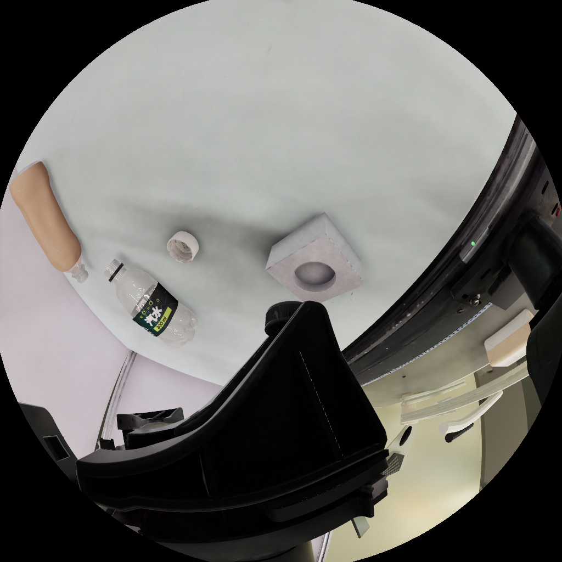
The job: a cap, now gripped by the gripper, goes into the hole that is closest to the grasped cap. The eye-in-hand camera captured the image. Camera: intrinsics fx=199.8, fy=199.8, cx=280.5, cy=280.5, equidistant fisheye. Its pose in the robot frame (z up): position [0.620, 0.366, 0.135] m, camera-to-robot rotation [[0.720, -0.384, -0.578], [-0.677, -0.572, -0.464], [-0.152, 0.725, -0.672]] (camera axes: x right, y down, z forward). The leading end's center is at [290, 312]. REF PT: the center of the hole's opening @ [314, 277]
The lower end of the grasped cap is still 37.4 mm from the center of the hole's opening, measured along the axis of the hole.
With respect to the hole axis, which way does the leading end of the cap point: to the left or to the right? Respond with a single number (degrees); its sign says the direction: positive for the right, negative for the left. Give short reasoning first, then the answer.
Leading end at [290, 312]
10 mm back along its center line: [290, 327]
If it were straight, that would be at [288, 326]
The difference has a component of 2.4 px to the right
At about 1.74 px/mm, that's 2.4 / 1.74 = 1.4 mm
Its rear end leans asin(1.4 / 10) = 8° that way, so its leading end points to the left
=> -8
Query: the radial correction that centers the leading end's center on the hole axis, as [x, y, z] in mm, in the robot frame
[5.4, -14.1, 0.0]
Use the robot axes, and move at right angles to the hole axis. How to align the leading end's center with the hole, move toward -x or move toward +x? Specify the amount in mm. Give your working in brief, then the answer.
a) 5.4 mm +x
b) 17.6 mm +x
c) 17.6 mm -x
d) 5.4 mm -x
Move to the right ≈ 13.4 mm, along [0.74, -0.67, 0.00]
Move away from the viewer ≈ 6.8 mm, along [-0.67, -0.74, 0.00]
x: 13.4 × 0.74 + 6.8 × -0.67 = 5.4 mm
=> a
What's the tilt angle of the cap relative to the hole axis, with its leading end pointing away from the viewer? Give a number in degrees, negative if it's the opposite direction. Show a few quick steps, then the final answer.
If it were straight, the cap would be seen about 56° from end-on
It's seen about 62° from end-on
Its rear end leans 62 - 56 = 6° away from the viewer, so its leading end points toward the viewer
=> -6
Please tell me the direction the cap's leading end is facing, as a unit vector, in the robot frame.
[-0.04, 0.17, -0.99]
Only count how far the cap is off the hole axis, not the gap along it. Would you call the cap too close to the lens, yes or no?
Yes
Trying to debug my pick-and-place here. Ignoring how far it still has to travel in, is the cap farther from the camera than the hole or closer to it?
Closer
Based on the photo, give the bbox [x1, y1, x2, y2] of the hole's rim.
[293, 261, 335, 291]
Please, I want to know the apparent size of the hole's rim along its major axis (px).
43
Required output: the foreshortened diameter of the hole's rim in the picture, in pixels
30
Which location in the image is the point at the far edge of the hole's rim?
[312, 291]
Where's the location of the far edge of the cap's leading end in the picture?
[290, 322]
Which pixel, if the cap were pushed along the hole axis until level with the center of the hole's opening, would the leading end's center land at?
[296, 269]
